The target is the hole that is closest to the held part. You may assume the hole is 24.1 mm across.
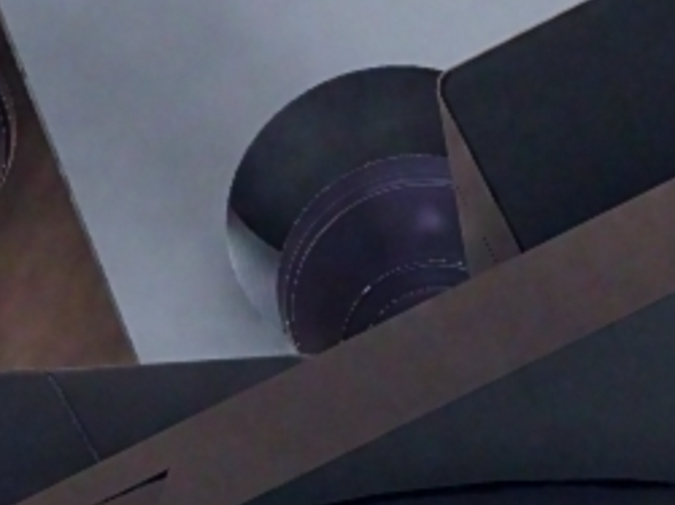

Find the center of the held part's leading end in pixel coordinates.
[413, 282]
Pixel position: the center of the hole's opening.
[390, 218]
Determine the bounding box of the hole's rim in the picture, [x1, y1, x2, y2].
[226, 66, 552, 361]
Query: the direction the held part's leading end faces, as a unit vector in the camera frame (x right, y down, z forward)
[-0.13, -0.37, 0.92]
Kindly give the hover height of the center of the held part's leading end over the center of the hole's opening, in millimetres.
3
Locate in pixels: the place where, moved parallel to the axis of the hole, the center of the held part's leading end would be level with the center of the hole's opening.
[407, 262]
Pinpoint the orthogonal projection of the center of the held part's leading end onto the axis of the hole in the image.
[396, 237]
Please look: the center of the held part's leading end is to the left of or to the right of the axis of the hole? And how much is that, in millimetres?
0 mm
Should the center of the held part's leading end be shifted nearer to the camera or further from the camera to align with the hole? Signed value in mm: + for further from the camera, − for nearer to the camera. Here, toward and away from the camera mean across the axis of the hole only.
-4
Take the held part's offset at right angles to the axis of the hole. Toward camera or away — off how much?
4 mm away from the camera.
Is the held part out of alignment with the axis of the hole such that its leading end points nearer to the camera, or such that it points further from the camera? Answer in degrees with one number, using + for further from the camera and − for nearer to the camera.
3.7
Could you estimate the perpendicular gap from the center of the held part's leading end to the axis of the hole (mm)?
4
